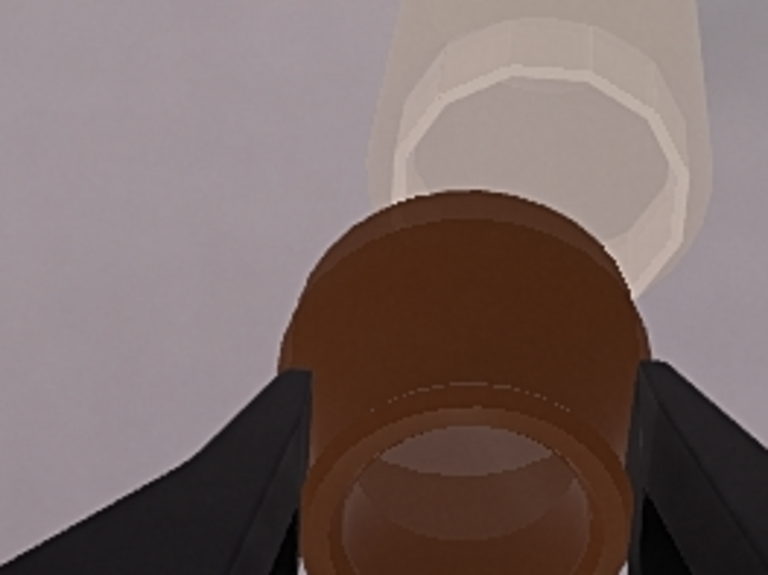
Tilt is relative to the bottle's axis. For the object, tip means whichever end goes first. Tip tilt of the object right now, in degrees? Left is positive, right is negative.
+4°
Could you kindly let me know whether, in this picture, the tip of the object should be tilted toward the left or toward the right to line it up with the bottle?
The tip should be tilted toward the right.
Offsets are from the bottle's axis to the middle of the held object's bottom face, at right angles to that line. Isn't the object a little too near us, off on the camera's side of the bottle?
No
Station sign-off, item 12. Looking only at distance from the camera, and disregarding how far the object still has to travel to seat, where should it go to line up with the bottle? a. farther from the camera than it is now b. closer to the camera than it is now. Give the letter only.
b
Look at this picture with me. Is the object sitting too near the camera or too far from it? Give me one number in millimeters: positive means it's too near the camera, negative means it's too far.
-12.5 mm
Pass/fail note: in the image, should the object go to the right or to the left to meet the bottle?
To the right
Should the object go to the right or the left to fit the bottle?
It should go to the right.
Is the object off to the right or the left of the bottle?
It's off to the left.
